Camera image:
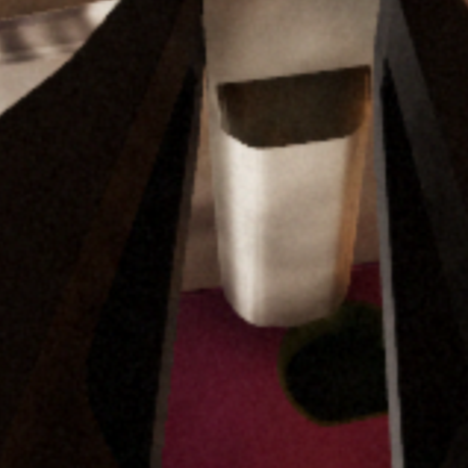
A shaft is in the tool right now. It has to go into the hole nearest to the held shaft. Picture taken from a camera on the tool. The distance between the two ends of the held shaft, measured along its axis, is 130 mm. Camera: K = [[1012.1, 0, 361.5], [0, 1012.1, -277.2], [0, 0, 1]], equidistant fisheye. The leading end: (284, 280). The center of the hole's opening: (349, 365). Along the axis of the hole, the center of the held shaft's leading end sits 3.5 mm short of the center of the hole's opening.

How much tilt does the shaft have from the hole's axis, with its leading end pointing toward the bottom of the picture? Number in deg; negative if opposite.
11

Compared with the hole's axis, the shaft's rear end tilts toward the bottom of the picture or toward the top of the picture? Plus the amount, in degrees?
Up, 11 degrees

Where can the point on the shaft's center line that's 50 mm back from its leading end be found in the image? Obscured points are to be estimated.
(289, 89)

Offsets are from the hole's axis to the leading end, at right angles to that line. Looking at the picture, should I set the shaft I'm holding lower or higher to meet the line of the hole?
lower

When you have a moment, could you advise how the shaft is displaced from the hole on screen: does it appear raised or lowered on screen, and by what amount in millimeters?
Raised, 13.1 mm

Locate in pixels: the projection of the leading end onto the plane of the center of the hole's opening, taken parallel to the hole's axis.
(284, 286)
